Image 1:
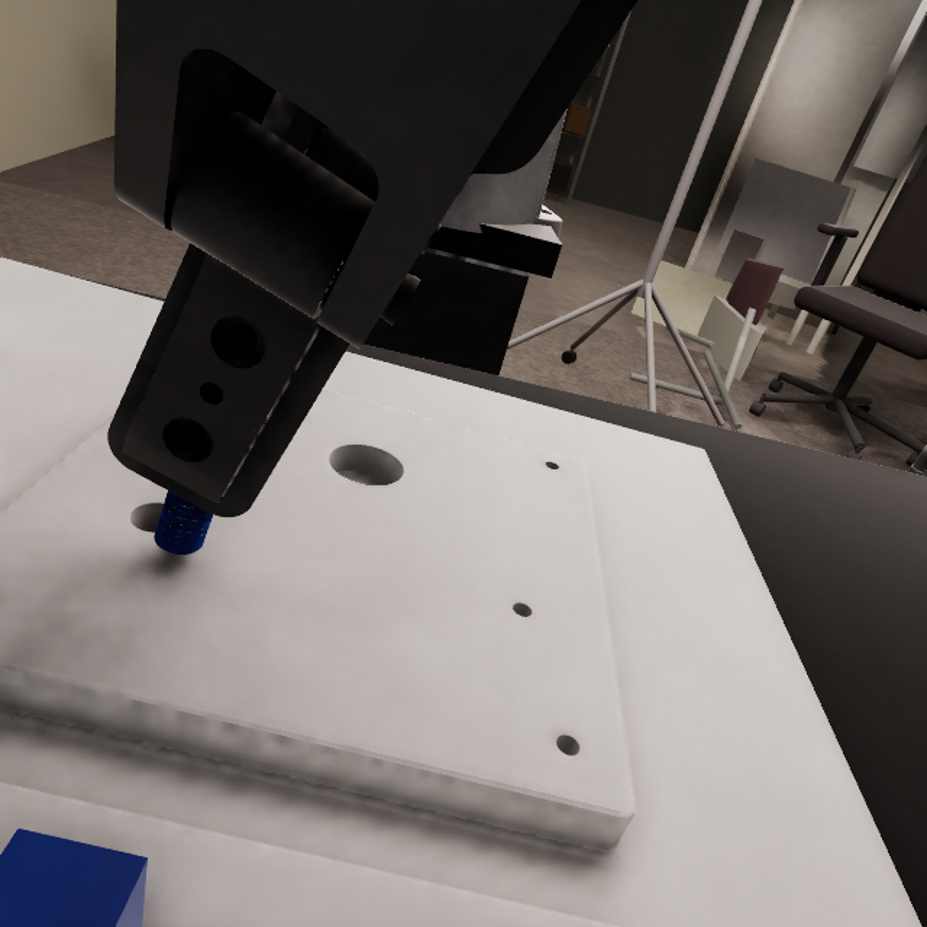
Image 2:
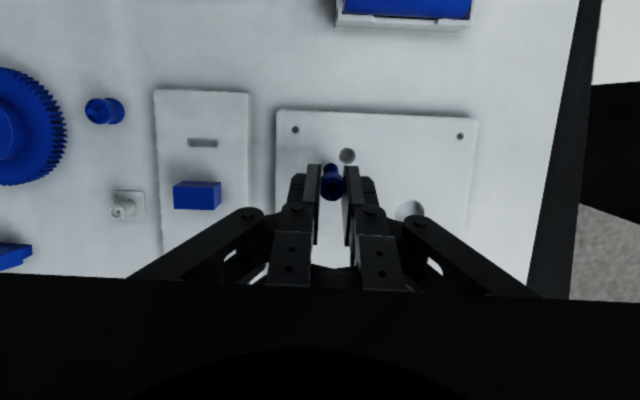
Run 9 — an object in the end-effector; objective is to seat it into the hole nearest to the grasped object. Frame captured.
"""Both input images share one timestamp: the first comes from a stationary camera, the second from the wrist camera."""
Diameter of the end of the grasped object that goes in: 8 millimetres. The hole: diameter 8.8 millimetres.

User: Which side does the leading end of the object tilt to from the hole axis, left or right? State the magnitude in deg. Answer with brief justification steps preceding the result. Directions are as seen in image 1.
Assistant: Leading end at [178, 540]
10 mm back along its center line: [193, 496]
If it were straight, that would be at [182, 492]
The difference has a component of 10.4 px right
At about 6.49 px/mm, that's 10.4 / 6.49 = 1.6 mm
Its rear end leans asin(1.6 / 10) = 9° that way, so its leading end points left
=> Left, 9°
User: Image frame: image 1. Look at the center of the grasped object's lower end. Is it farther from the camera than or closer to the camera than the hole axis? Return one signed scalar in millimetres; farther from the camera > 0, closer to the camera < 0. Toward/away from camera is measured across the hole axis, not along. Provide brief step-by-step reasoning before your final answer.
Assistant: Leading end at [178, 540], hole at [156, 516]
Gap along the axis ≈ 3.3 mm
Pushed straight in, it lands at [177, 555]
Its miss has a component of 38.1 px closer to the camera
Scale that way ≈ 3.46 px/mm
Offset = 38.1 / 3.46 = 11.0 mm
=> -11.0
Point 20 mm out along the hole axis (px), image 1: [162, 421]
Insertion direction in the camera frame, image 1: [-0.25, 0.84, 0.48]
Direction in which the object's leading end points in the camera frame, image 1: [-0.42, 0.78, 0.47]
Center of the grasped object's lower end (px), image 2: [330, 169]
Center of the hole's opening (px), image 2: [347, 156]
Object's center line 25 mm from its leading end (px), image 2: [331, 187]
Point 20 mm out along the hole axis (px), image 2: [350, 161]
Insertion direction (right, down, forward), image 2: [-0.02, -0.24, 0.97]
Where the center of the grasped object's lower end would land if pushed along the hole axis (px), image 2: [330, 168]
